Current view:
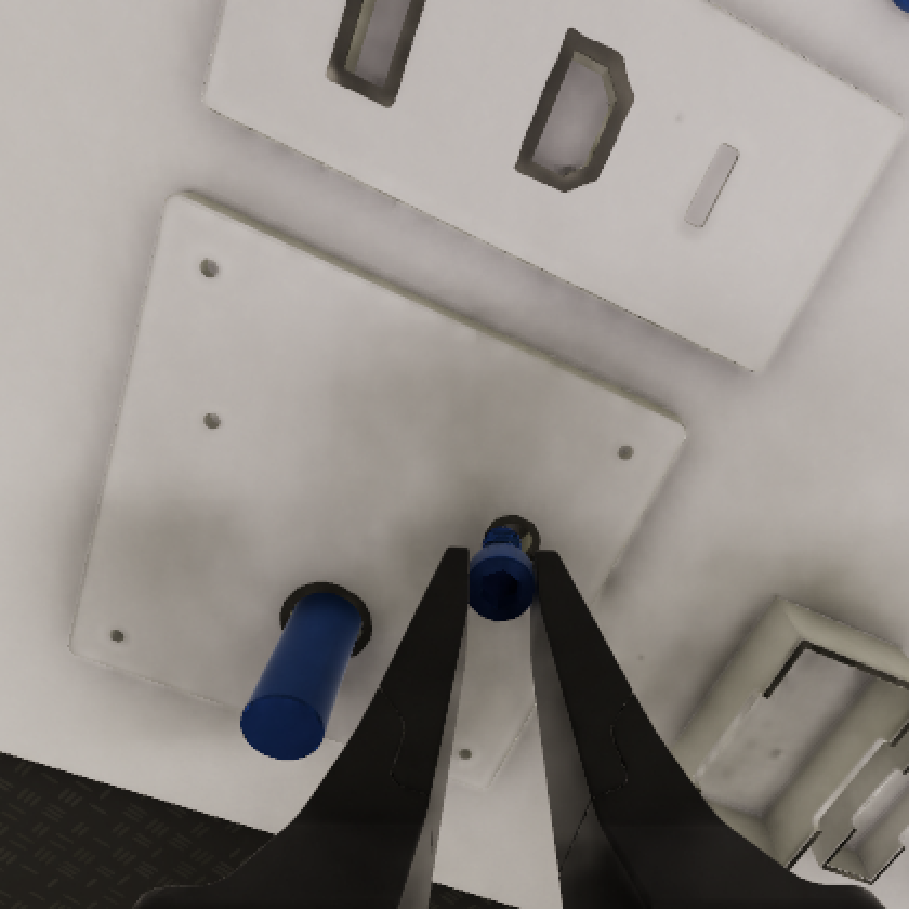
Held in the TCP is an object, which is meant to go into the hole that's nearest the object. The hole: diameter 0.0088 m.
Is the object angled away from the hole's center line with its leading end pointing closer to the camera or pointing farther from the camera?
farther

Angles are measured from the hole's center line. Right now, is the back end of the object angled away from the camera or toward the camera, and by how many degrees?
Toward the camera, 7.6 degrees

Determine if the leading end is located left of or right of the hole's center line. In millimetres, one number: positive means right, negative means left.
-2.3

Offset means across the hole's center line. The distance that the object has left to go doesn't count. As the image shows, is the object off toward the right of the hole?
No

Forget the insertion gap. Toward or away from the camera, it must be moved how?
Away from the camera

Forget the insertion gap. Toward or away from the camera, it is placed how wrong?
Too much toward the camera

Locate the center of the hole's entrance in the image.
(512, 541)

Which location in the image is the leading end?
(501, 544)

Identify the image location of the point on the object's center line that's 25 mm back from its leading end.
(500, 583)

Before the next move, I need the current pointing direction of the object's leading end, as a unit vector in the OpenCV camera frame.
[-0.01, -0.33, 0.94]

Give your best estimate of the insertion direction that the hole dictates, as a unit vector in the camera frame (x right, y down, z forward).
[-0.01, -0.45, 0.89]

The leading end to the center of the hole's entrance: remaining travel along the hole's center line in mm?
7.6 mm

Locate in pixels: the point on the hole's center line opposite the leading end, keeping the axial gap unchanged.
(512, 556)

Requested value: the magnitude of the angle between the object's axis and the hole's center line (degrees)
7.6 degrees
